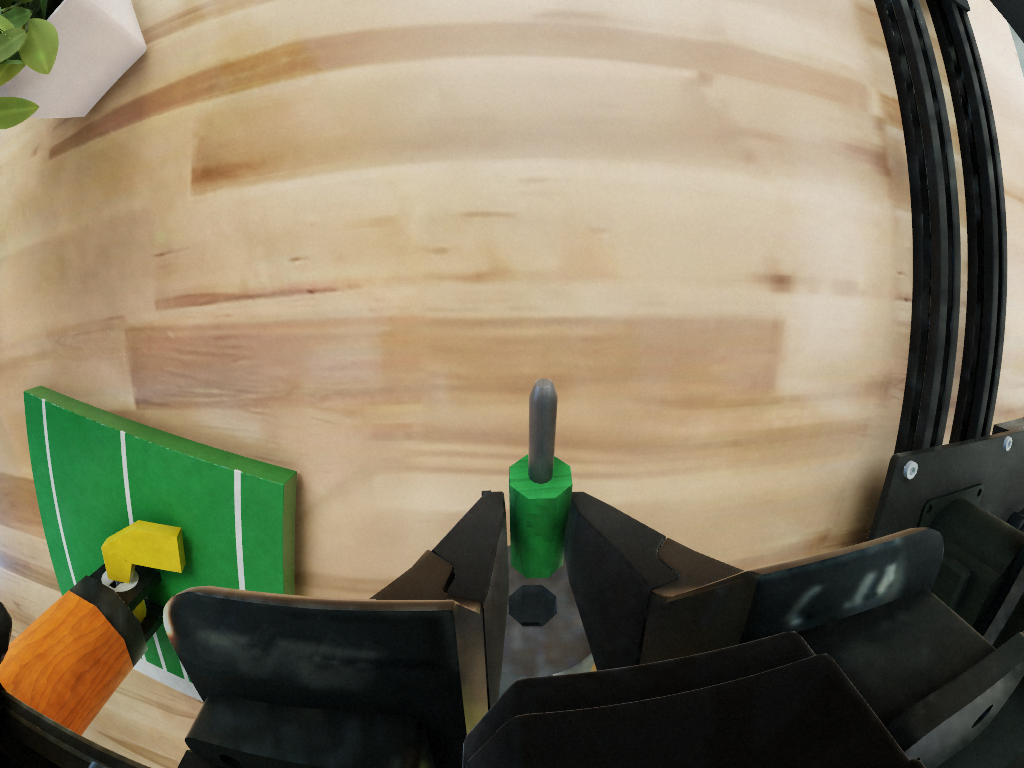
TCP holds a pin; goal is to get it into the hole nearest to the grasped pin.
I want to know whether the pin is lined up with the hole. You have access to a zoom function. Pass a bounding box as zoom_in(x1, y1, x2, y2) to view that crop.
zoom_in(400, 370, 670, 640)
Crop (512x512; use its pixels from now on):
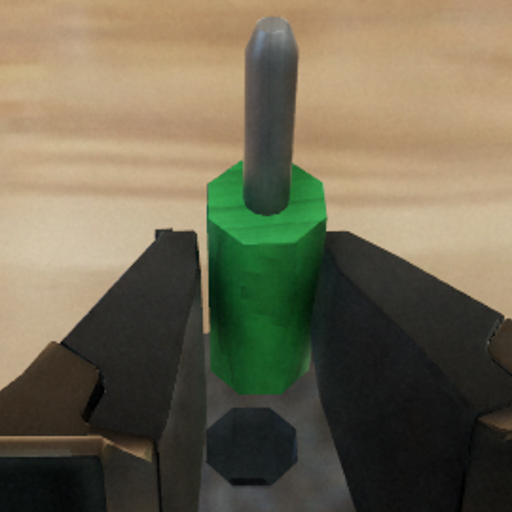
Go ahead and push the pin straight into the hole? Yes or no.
Yes. It's lined up and straight, so guide it straight in.
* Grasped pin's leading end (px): (259, 355)
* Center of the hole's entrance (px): (251, 445)
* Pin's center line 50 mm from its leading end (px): (271, 58)
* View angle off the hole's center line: 26 degrees
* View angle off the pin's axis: 34 degrees
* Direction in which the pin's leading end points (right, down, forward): [0.01, 0.82, 0.57]
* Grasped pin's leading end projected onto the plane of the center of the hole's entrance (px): (253, 447)
